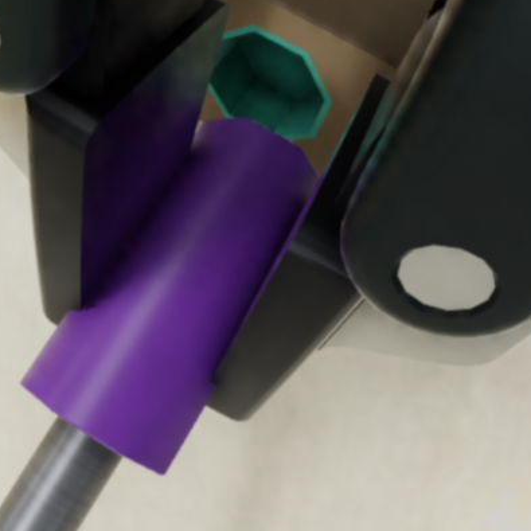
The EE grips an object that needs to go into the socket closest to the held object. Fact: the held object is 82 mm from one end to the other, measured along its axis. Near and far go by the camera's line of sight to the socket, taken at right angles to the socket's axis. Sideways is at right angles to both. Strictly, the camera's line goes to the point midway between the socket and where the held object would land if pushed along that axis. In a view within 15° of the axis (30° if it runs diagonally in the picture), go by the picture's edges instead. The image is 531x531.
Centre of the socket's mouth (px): (262, 88)
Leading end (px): (261, 165)
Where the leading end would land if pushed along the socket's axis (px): (306, 96)
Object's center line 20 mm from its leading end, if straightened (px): (180, 290)
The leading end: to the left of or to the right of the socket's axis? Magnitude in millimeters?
6 mm right
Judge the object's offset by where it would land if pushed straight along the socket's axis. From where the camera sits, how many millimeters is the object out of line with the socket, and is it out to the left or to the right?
6 mm, to the right
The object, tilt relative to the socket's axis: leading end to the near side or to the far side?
Near side
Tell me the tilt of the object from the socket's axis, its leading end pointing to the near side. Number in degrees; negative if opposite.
8.3
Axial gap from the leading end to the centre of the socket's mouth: 15 mm
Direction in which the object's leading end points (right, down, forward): [0.44, -0.71, 0.54]
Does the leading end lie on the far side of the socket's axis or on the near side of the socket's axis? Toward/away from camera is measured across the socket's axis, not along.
Near side
